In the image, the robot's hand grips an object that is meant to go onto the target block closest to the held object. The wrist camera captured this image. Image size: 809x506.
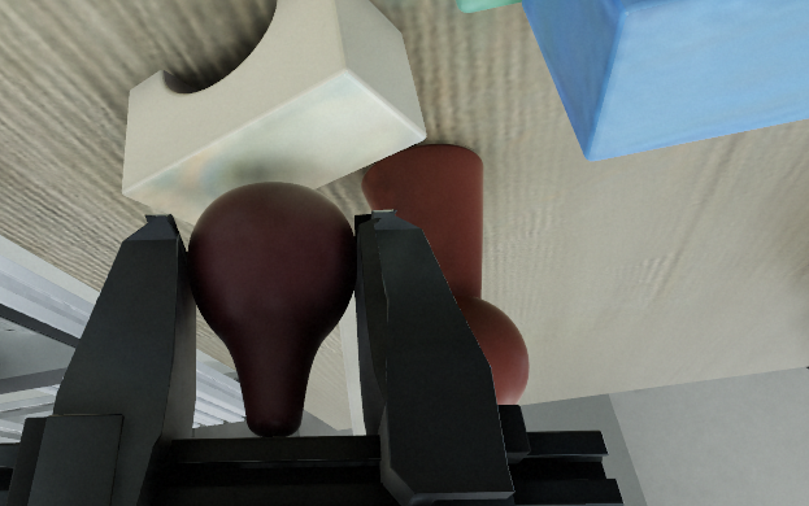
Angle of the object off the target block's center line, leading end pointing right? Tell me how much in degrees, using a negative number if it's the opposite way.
+3

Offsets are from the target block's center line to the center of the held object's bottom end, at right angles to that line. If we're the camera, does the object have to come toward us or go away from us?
toward us

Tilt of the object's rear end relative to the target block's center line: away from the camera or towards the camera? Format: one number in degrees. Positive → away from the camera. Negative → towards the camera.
-7

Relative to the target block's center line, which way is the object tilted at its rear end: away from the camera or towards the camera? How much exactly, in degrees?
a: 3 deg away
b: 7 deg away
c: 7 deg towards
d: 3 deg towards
c

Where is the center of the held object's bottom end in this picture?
(272,221)

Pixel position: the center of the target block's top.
(268,169)

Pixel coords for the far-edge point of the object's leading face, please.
(274,258)

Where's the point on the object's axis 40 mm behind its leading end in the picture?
(274,431)

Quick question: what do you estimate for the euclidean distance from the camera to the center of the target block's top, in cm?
13.1 cm

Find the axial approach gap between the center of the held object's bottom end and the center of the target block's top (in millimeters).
10.7 mm

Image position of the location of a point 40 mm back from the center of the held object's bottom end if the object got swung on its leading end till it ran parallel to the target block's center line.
(287,437)

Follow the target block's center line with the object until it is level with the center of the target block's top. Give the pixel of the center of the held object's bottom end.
(268,176)
